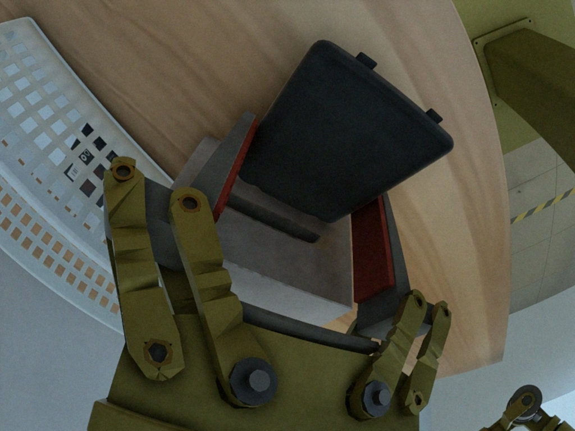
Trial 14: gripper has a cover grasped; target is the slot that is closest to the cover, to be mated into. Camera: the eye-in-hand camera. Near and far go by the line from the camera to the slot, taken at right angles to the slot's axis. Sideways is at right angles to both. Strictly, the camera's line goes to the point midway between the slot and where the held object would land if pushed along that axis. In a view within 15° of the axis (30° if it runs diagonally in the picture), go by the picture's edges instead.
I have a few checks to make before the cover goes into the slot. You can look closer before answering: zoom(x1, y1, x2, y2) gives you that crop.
zoom(170, 0, 460, 290)
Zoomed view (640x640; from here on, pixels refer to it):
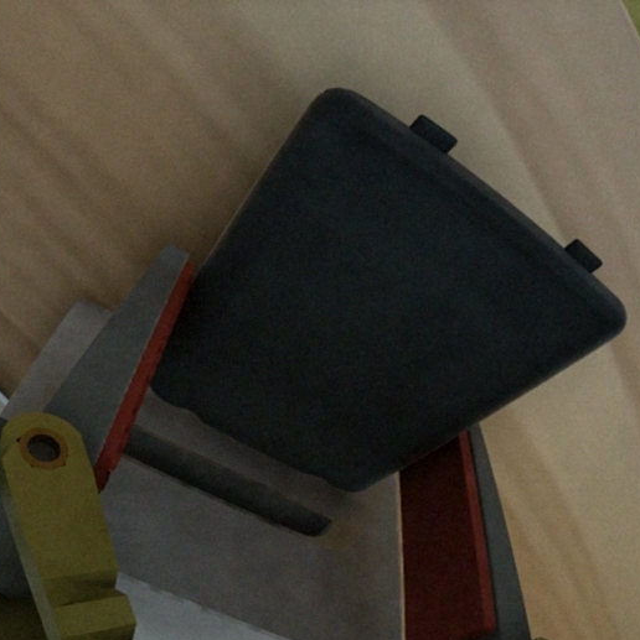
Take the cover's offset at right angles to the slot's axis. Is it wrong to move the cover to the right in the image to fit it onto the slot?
Yes
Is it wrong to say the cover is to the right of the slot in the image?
No
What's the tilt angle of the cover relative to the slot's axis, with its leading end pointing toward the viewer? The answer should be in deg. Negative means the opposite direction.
-14
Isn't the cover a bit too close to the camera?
No
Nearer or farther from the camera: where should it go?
nearer
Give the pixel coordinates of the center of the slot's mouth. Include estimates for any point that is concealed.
(207, 477)
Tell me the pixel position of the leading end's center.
(253, 441)
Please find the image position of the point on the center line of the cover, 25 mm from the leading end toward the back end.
(304, 394)
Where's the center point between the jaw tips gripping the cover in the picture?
(312, 361)
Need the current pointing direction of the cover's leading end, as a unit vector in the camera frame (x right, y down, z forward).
[-0.45, 0.36, 0.82]
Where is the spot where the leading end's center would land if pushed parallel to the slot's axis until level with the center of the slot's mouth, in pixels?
(249, 446)
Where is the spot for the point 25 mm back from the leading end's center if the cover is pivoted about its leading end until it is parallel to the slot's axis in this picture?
(306, 373)
